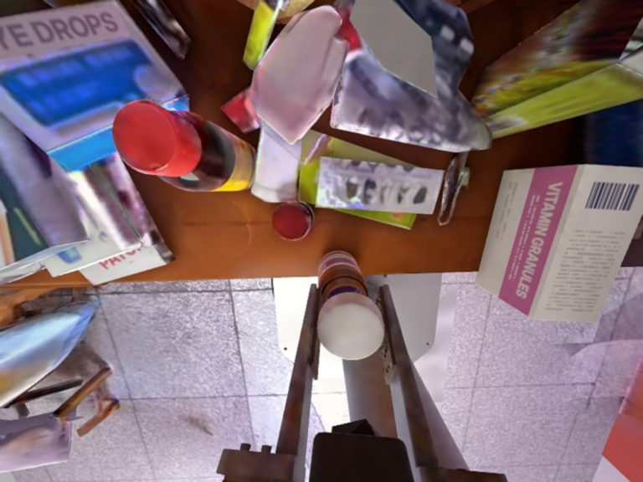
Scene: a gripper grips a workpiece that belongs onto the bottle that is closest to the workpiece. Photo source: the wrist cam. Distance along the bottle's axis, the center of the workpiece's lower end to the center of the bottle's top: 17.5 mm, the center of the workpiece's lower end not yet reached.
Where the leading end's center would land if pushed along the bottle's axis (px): (346, 304)
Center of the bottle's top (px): (345, 305)
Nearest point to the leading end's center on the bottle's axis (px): (349, 321)
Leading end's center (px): (349, 320)
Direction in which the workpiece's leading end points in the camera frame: [0.09, -0.25, 0.96]
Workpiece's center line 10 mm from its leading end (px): (350, 331)
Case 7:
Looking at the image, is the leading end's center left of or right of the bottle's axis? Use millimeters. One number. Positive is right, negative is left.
+0.3
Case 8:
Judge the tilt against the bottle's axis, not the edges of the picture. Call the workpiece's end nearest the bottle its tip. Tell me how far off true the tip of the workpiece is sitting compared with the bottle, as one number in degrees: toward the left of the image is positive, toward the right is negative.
-6°
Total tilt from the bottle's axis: 6 degrees
